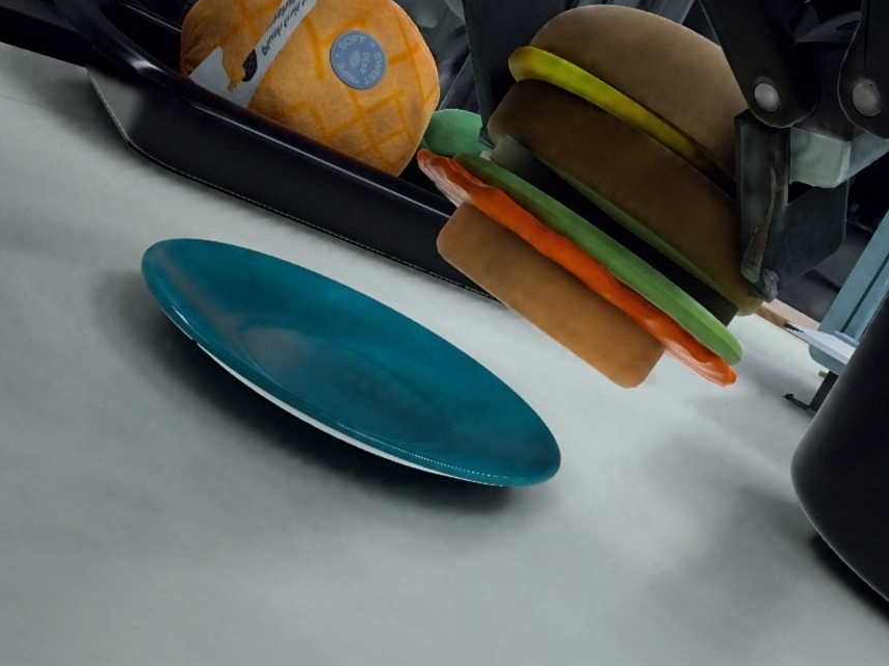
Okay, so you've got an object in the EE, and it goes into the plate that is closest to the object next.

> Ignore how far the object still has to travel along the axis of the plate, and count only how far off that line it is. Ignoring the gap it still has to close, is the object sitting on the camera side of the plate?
Yes
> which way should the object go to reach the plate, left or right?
left
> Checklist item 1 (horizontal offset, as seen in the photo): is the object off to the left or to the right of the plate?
Right
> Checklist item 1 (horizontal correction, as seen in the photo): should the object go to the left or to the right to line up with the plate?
Left
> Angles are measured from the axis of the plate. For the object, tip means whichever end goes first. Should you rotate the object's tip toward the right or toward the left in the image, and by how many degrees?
Toward the right, 7.4°
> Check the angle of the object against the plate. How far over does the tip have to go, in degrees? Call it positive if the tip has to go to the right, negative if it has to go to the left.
+7.4°
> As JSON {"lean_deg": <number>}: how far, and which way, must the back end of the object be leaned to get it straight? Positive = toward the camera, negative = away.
{"lean_deg": 9.4}
